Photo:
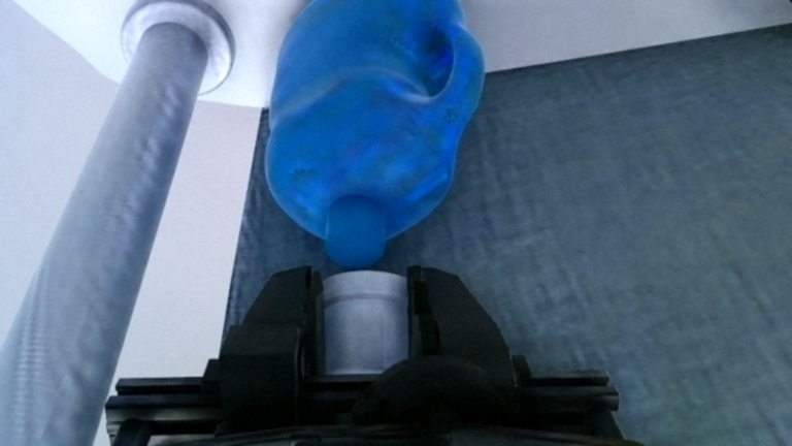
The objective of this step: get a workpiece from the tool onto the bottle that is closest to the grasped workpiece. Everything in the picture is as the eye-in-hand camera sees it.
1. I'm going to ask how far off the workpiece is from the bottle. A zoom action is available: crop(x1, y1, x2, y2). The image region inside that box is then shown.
crop(250, 190, 460, 400)
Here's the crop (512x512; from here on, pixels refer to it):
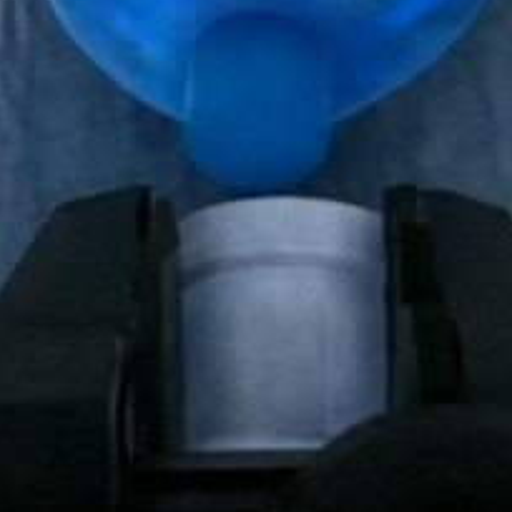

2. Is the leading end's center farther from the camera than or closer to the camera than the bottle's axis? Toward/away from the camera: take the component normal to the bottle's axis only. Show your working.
Leading end at (285, 241), bottle at (256, 140)
Gap along the axis ≈ 7.7 mm
Pushed straight on, it lands at (286, 188)
Its miss has a component of 47.7 px farther from the camera
Scale that way ≈ 6.55 px/mm
Offset = 47.7 / 6.55 = 7.3 mm
Answer: Farther

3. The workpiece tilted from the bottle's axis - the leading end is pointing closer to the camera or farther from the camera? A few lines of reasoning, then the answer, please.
Leading end at (285, 241)
20 mm back along its center line: (284, 428)
If it were straight, that would be at (283, 394)
The difference has a component of 44.1 px farther from the camera
At about 6.16 px/mm, that's 44.1 / 6.16 = 7.2 mm
Its tail end leans asin(7.2 / 20) = 21° that way, so its leading end points closer to the camera
Answer: Closer
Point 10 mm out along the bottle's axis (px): (254, 209)
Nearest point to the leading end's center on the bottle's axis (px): (254, 193)
